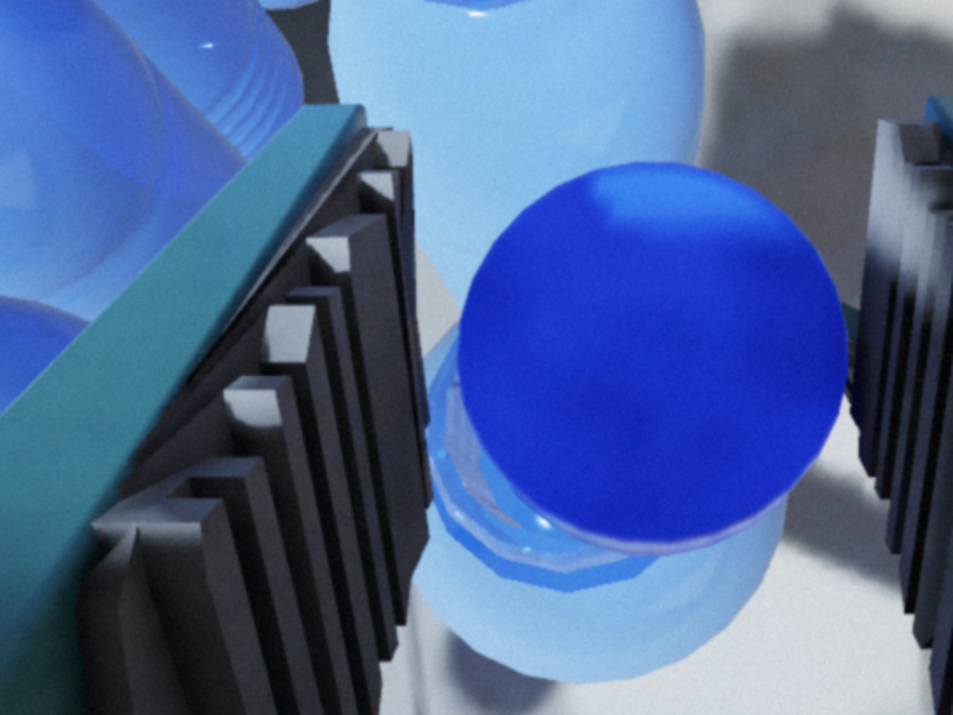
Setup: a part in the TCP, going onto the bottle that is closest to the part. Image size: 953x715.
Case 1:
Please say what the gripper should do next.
Move the part 8 mm left and 2 mm down in the image. Then guide it straight on.
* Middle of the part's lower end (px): [650, 376]
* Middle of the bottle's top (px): [559, 417]
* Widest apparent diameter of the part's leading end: 354 px
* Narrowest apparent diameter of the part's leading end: 345 px
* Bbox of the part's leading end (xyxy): [474, 209, 827, 556]
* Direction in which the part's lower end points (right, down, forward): [0.01, 0.21, 0.98]
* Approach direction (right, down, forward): [0.01, 0.19, 0.98]
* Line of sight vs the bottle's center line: 9°
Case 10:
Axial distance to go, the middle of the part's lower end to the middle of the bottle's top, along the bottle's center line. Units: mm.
Unclear from nearly end-on: probably 0 to 11 mm. A side view would help.
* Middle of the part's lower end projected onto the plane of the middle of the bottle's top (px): [649, 395]
